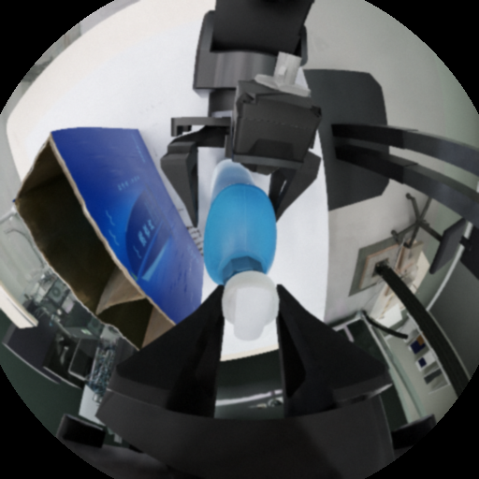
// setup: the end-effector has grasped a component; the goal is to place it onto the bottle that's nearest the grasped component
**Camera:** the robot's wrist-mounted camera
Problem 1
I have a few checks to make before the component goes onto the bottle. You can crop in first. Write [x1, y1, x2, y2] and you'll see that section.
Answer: [190, 250, 290, 350]
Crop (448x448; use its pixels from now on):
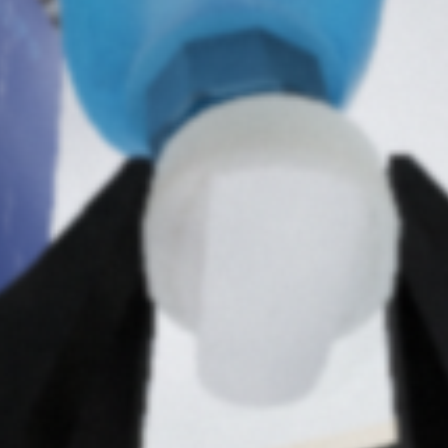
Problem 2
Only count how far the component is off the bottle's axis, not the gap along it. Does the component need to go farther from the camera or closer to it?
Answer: Closer to the camera, by 4.3 mm.
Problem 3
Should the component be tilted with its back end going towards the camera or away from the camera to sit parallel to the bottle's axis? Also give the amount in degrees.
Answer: Away, 14.9°
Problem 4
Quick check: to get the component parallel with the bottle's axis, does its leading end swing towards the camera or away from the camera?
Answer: Towards
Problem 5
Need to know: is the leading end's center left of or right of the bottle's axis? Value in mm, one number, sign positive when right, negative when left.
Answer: 2.1
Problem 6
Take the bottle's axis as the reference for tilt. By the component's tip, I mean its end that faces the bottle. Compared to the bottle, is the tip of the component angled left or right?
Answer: Right.
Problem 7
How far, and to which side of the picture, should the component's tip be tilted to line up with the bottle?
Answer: 5.7° to the left
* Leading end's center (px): (269, 197)
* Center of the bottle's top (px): (245, 152)
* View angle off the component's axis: 34.6°
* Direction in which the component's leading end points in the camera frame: [0.04, -0.31, 0.95]
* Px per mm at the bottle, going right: 7.4
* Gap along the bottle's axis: 4.9 mm
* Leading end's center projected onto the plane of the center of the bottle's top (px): (264, 170)
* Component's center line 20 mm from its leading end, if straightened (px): (293, 320)
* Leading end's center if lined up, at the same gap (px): (250, 179)
